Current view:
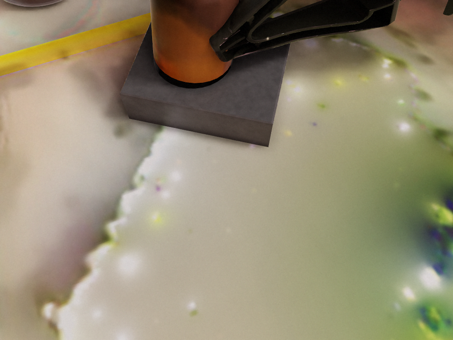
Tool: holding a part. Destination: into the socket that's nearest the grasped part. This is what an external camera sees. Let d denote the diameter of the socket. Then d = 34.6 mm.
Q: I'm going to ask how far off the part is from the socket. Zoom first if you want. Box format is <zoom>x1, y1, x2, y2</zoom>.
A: <zoom>110, 0, 260, 150</zoom>
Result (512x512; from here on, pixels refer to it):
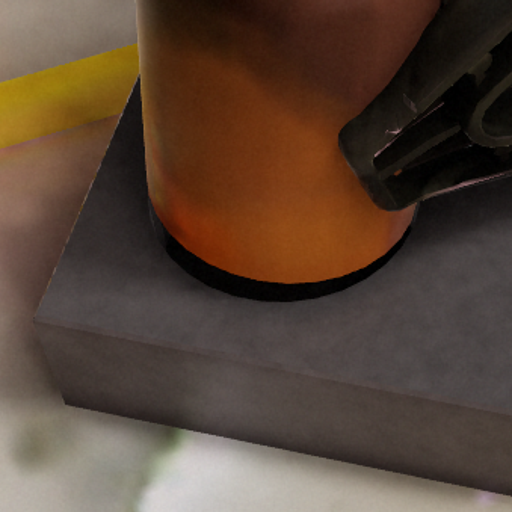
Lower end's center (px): (283, 178)
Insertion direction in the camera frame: [0.00, 0.44, 0.90]

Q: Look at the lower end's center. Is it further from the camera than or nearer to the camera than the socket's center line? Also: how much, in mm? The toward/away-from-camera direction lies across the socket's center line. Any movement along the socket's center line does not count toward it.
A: Nearer, 0.6 mm
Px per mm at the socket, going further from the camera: 6.1
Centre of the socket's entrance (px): (284, 192)
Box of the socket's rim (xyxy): [148, 91, 419, 301]
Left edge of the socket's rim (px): (148, 203)
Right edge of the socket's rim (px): (419, 180)

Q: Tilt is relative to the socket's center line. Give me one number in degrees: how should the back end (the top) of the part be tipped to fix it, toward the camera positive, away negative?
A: +2°

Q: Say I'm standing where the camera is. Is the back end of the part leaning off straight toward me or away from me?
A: Away
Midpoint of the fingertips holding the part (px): (280, 75)
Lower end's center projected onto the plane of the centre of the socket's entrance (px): (285, 195)
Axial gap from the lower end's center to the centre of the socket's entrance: 3.0 mm
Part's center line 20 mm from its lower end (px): (290, 48)
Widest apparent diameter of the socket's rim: 271 px
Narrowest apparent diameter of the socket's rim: 209 px
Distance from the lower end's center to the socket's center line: 0.6 mm
